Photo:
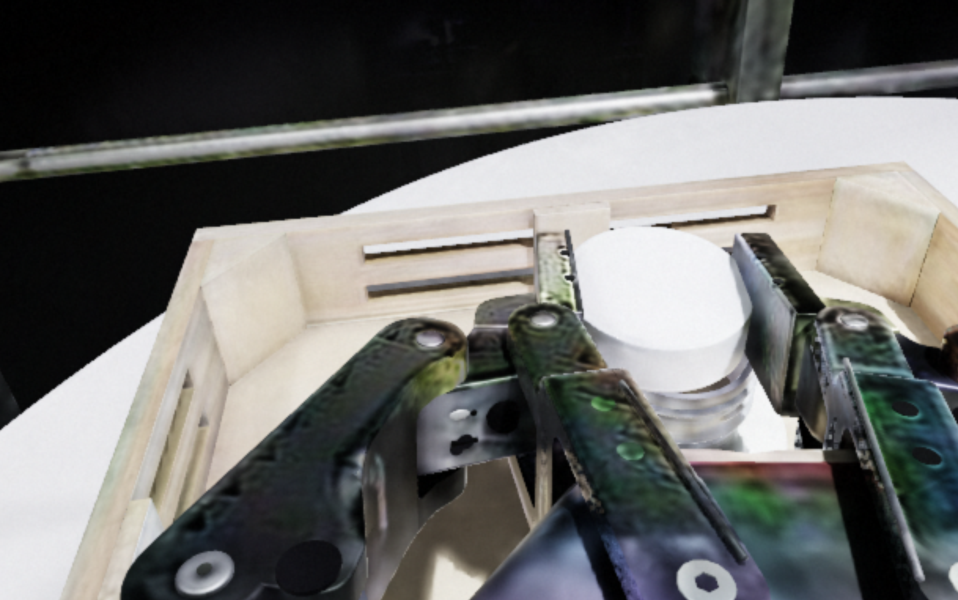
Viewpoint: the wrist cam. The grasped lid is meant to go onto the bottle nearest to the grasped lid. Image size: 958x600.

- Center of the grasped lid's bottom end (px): (651,322)
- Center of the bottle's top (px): (678,340)
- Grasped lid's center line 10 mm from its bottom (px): (656,286)
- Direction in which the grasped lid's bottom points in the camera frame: [-0.02, 0.85, 0.53]
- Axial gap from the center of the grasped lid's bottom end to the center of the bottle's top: 11.0 mm
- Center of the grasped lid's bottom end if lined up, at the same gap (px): (682,304)
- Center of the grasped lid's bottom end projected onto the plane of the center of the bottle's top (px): (647,359)
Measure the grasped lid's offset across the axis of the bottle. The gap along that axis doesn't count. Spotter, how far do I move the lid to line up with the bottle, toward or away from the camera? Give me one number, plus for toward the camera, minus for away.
-7.6 mm
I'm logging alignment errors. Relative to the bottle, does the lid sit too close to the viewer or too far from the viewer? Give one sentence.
It sits too close to the viewer.
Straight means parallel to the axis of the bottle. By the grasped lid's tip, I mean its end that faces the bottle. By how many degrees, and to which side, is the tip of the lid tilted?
2° to the left
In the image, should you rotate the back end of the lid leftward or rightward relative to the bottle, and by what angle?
Leftward, 2°
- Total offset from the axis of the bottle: 9.8 mm
